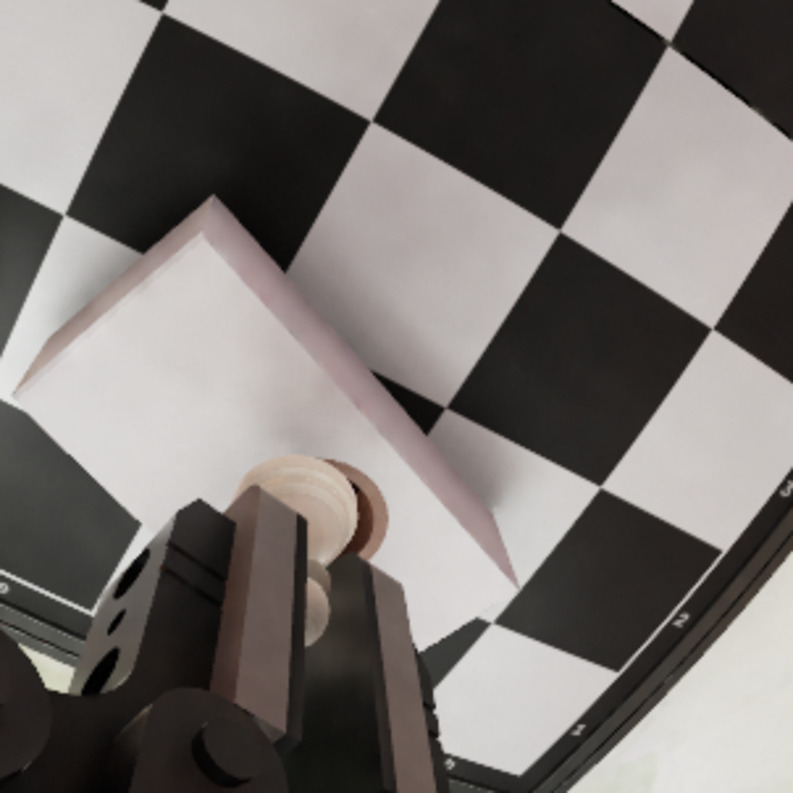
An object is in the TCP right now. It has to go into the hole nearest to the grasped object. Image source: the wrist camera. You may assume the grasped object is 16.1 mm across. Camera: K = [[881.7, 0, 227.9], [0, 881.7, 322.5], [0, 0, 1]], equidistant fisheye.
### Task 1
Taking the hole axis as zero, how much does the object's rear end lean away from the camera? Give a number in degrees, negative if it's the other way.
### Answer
0
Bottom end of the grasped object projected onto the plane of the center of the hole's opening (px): (293, 455)
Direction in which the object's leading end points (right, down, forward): [0.08, -0.35, 0.93]

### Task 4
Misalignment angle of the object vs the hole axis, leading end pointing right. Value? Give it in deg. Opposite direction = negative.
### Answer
1
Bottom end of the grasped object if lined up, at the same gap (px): (316, 578)

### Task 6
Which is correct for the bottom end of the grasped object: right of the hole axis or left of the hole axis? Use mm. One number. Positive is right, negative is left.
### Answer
-2.6

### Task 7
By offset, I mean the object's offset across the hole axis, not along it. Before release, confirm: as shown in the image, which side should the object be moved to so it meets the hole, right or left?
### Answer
Right
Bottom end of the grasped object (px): (294, 506)
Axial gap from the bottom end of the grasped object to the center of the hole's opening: 13.6 mm

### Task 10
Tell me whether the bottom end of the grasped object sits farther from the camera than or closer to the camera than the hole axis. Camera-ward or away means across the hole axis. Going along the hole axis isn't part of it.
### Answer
Closer

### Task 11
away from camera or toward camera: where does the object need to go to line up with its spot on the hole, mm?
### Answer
away from camera, 11.9 mm
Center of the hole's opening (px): (313, 523)
